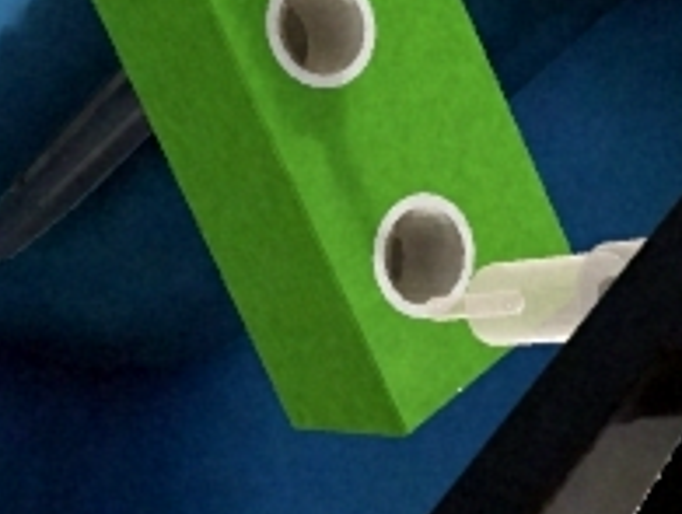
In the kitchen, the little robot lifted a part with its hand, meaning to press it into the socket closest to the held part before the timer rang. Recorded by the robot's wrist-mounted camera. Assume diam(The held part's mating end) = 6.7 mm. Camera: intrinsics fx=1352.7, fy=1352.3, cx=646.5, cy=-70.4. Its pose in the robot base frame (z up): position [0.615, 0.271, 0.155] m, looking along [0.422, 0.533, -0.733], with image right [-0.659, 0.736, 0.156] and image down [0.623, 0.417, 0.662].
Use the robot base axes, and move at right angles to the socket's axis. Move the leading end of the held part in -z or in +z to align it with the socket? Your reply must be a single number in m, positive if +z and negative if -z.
-0.0046
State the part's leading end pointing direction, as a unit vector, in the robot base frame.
[0.90, -0.12, -0.42]
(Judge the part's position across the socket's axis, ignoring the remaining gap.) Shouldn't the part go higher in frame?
Yes
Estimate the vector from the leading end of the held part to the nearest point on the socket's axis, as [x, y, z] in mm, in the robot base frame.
[-2.4, 0.1, -4.6]
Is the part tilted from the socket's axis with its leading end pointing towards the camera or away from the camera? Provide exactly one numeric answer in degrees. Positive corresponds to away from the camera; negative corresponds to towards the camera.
-4
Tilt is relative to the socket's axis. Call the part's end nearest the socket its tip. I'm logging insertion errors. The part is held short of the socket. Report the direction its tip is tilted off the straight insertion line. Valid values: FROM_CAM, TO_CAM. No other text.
TO_CAM
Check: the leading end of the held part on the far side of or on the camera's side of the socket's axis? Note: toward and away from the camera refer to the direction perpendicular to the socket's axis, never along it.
Camera's side
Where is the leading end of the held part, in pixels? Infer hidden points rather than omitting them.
(428, 309)
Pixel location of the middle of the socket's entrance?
(425, 255)
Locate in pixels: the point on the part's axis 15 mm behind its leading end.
(545, 300)
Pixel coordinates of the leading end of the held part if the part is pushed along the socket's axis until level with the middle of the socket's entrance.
(410, 309)
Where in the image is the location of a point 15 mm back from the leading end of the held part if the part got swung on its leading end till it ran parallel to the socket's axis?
(535, 306)
